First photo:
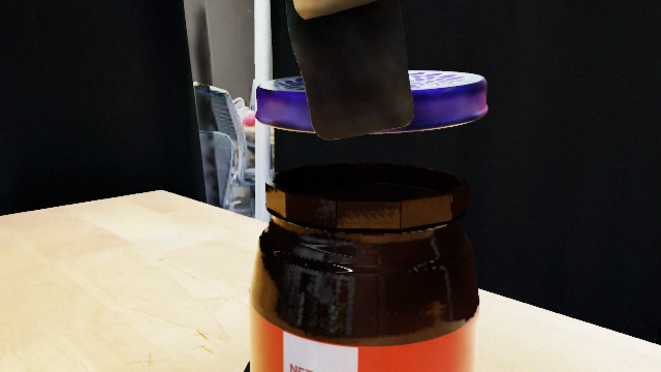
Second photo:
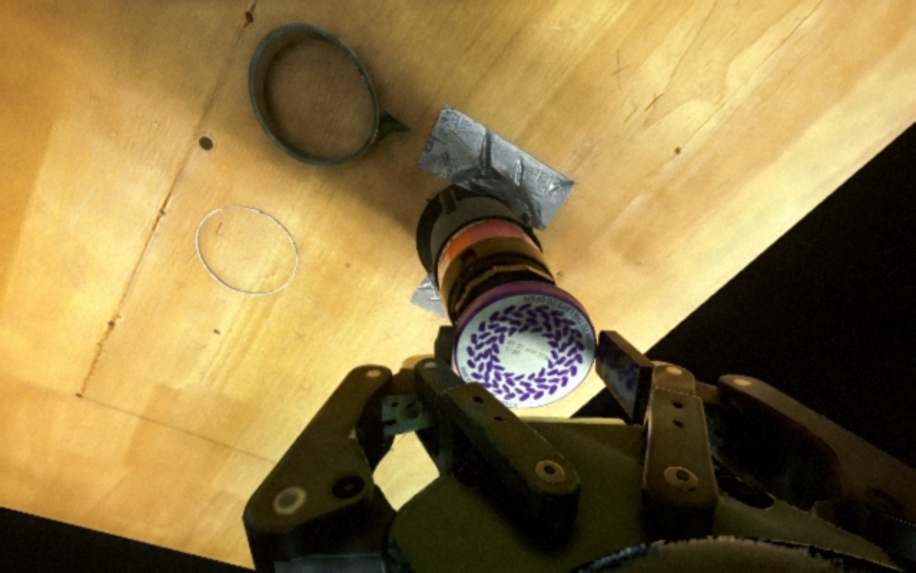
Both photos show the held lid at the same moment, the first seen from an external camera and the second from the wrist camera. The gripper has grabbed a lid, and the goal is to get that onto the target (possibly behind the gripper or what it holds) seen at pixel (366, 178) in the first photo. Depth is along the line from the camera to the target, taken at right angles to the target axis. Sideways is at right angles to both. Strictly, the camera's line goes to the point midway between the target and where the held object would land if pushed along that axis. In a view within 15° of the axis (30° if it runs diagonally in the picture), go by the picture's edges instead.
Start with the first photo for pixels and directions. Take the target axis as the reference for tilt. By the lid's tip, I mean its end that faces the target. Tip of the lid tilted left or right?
Right

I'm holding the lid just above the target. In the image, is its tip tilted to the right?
Yes

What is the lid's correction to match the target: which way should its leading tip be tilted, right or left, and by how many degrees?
Left, 1.9 degrees

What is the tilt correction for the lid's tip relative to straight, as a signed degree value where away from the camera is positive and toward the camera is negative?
-5.8°
